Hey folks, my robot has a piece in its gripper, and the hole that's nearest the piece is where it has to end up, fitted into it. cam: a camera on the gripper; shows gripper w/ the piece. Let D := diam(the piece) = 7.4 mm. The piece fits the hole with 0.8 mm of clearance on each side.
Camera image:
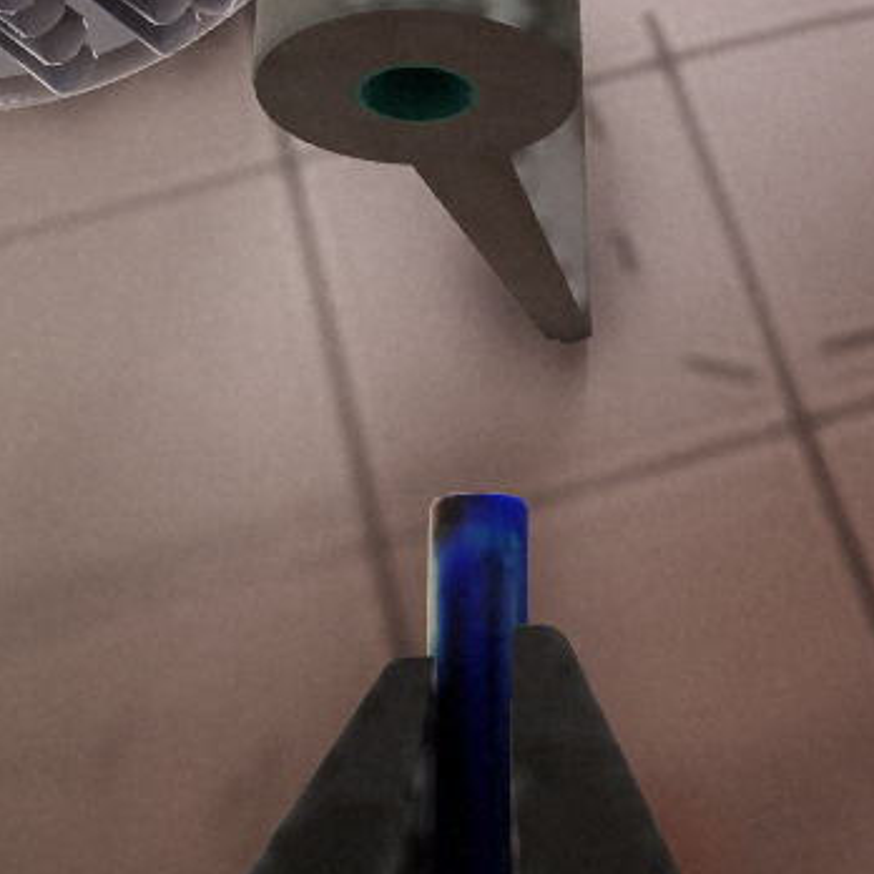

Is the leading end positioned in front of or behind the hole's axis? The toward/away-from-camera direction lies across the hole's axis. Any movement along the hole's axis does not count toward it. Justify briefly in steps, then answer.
Leading end at (479, 498), hole at (417, 94)
Gap along the axis ≈ 30.5 mm
Pushed straight in, it lands at (480, 136)
Its miss has a component of 40.8 px away from the viewer
Scale that way ≈ 5.64 px/mm
Offset = 40.8 / 5.64 = 7.2 mm
Final answer: Behind

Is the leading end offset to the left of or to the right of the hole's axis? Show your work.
Leading end at (479, 498), hole at (417, 94)
Gap along the axis ≈ 30.5 mm
Pushed straight in, it lands at (480, 136)
Its miss has a component of 63.2 px to the right
Scale that way ≈ 12.12 px/mm
Offset = 63.2 / 12.12 = 5.2 mm
Final answer: Right

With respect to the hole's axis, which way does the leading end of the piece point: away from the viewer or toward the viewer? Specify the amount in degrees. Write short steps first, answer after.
Leading end at (479, 498)
20 mm back along its center line: (477, 790)
If it were straight, that would be at (478, 790)
The difference has a component of 2.4 px away from the viewer
At about 1.15 px/mm, that's 2.4 / 1.15 = 2.1 mm
Its tail end leans asin(2.1 / 20) = 6° that way, so its leading end points toward the viewer
Final answer: 6° toward
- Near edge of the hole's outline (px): (416, 66)
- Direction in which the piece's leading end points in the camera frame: [0.01, -0.92, 0.38]
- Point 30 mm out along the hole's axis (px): (408, 465)
